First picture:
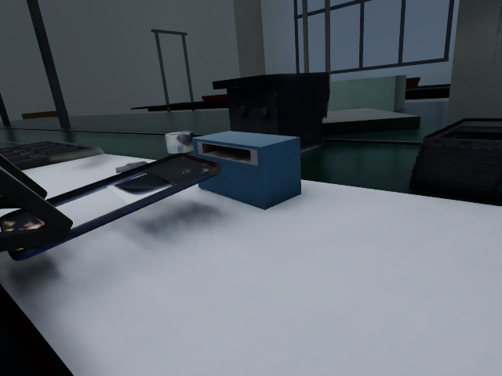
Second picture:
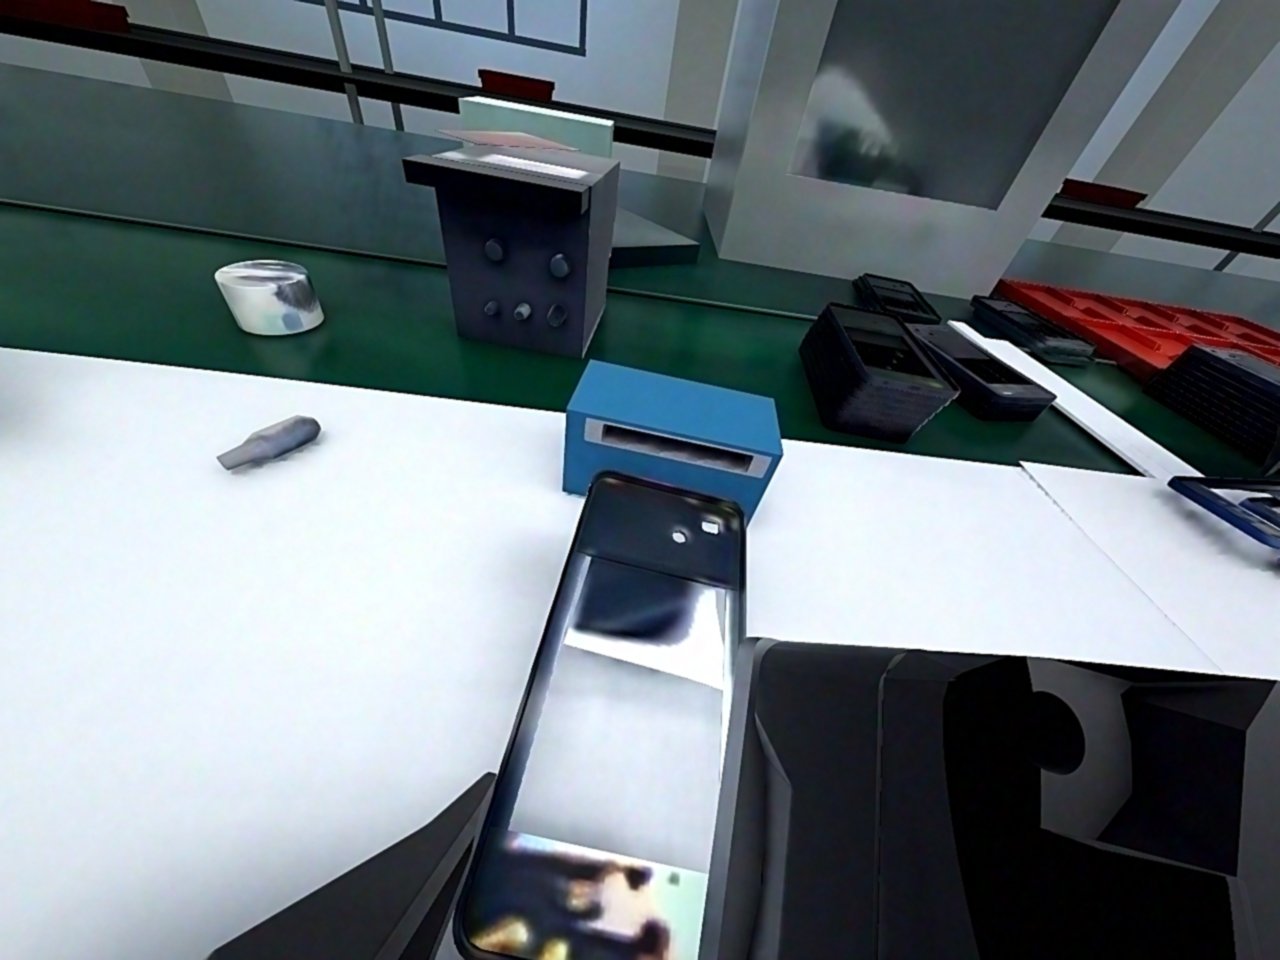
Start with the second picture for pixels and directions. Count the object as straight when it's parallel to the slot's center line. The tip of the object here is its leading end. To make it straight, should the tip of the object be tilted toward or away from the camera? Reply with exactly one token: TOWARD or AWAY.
AWAY

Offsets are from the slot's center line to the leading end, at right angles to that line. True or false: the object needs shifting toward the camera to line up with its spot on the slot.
True

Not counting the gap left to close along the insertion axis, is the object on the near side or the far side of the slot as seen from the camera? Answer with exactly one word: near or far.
far

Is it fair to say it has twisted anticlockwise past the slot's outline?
No
